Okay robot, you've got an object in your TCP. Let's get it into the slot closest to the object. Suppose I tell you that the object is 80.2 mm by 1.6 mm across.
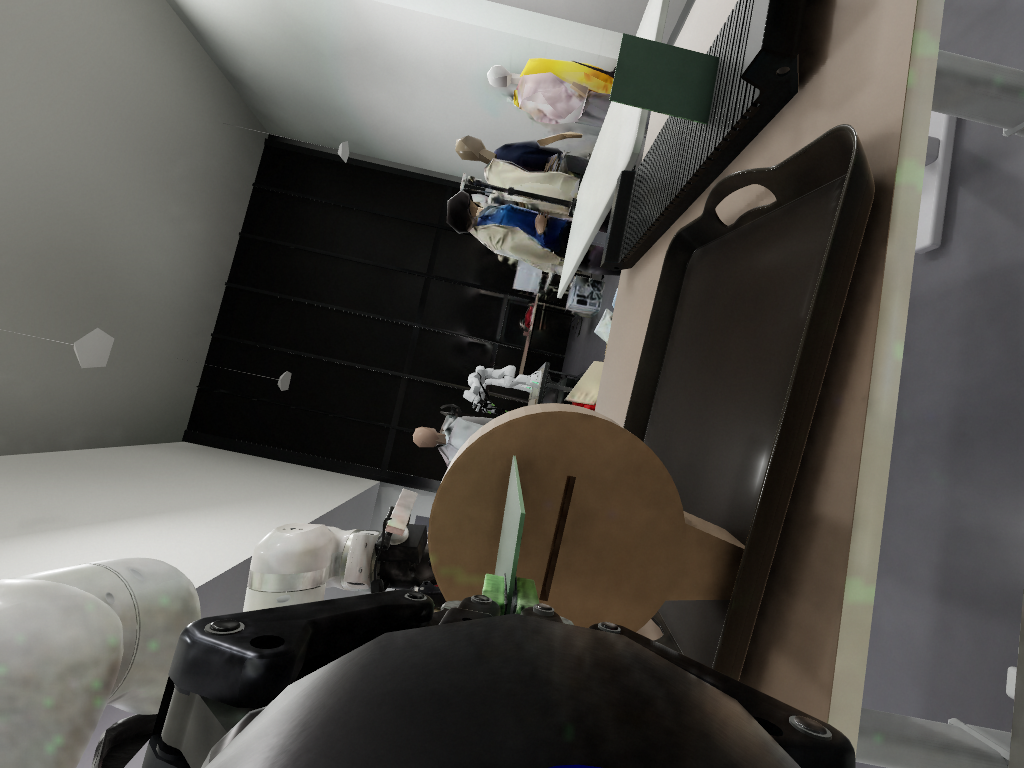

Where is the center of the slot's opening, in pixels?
(557, 539)
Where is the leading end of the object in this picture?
(504, 520)
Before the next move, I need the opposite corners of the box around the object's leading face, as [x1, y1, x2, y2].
[492, 455, 515, 586]
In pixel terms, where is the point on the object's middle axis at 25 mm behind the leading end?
(504, 535)
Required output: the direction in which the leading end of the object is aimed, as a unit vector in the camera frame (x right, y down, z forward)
[-0.02, 0.01, 1.00]
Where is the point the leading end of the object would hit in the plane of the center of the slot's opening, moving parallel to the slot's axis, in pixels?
(504, 513)
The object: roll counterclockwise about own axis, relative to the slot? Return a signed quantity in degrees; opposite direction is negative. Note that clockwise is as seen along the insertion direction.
3
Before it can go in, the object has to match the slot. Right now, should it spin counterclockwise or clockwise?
clockwise
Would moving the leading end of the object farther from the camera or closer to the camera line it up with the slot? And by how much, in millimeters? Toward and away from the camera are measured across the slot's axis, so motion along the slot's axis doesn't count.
21.9 mm farther
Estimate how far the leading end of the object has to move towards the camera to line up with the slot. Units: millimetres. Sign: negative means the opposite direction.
-21.9
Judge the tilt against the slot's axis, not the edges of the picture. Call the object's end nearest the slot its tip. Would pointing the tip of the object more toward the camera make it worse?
No
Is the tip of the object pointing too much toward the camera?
No
